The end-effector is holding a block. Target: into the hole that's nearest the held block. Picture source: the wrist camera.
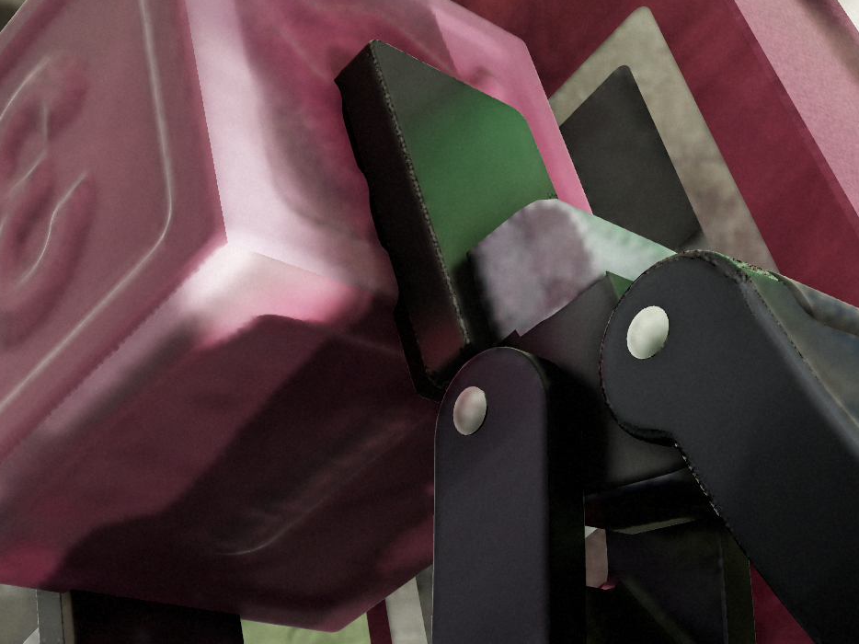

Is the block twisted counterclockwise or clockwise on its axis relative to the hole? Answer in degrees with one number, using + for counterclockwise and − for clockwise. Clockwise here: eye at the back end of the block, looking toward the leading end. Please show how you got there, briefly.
Across its leading end, its midline runs from [302, 444] to [594, 201]
Matched to the hole, that would run from [304, 455] to [590, 190]
So it's rolled about 3° clockwise
Final answer: -3
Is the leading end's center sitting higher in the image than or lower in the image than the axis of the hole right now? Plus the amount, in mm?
2.9 mm lower
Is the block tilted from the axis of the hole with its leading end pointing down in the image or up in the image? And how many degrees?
3° up
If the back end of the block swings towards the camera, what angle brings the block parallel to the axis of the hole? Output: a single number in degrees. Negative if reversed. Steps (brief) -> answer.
If it were straight, the block would be seen about 57° from end-on
It's seen about 49° from end-on
Its back end leans 57 - 49 = 8° closer to the camera, so its leading end points farther from the camera
Final answer: -8
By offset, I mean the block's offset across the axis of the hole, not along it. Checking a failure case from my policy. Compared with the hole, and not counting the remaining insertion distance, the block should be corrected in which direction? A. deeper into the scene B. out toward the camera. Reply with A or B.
B
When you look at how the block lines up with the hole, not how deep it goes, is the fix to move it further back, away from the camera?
No
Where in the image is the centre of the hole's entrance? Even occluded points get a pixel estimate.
[532, 347]
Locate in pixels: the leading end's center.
[438, 331]
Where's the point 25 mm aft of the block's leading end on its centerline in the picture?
[273, 274]
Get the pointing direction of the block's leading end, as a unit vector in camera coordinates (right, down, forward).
[0.71, 0.31, 0.63]
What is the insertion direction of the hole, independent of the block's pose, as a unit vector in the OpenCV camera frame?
[0.76, 0.38, 0.52]
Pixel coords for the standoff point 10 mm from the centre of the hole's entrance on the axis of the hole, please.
[472, 320]
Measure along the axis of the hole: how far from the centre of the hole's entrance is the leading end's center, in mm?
12.8 mm
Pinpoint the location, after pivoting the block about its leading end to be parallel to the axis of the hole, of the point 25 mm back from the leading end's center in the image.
[265, 257]
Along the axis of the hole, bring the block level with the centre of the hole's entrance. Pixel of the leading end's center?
[516, 365]
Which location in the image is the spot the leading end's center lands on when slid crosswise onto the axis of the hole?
[454, 312]
